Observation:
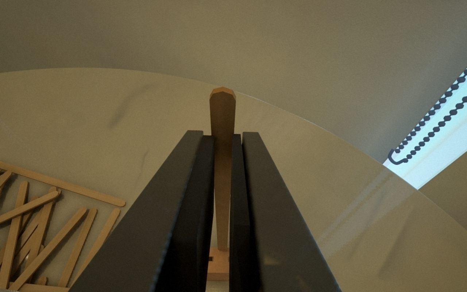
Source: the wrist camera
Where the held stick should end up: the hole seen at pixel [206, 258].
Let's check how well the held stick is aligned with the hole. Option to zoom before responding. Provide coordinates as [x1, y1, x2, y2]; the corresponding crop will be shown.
[180, 192, 280, 292]
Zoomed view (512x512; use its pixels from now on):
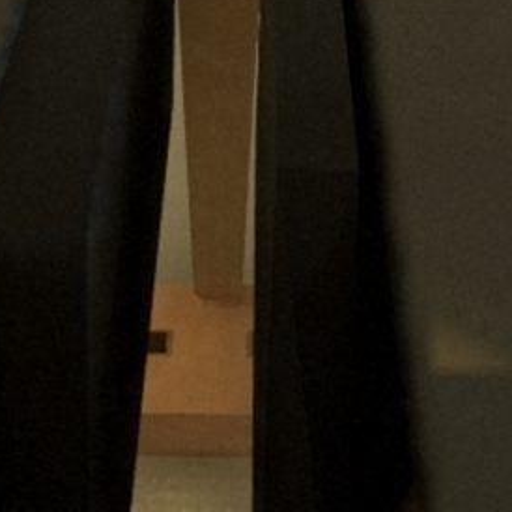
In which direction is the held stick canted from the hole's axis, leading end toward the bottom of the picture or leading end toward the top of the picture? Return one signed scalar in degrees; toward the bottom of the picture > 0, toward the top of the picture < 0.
-1
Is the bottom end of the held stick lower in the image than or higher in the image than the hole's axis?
Higher
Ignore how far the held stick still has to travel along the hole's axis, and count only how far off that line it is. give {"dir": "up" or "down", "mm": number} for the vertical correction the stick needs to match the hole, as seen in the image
{"dir": "down", "mm": 5}
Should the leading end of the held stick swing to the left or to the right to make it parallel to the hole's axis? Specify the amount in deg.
Right, 1°
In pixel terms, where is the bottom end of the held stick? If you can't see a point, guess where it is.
(218, 295)
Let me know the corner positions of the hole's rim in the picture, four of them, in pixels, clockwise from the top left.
(110, 331), (167, 331), (166, 353), (108, 353)
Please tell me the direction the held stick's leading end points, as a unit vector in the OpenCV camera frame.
[-0.03, 0.54, 0.84]
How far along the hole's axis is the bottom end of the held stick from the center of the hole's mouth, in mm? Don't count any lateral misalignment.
Can't tell exactly from nearly end-on: about 0 to 19 mm. A side view would help.
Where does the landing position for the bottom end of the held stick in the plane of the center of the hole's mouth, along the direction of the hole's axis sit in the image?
(218, 301)
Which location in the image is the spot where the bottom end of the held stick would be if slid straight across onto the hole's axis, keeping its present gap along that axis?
(136, 337)
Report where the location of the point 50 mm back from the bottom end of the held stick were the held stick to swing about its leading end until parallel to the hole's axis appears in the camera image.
(213, 152)
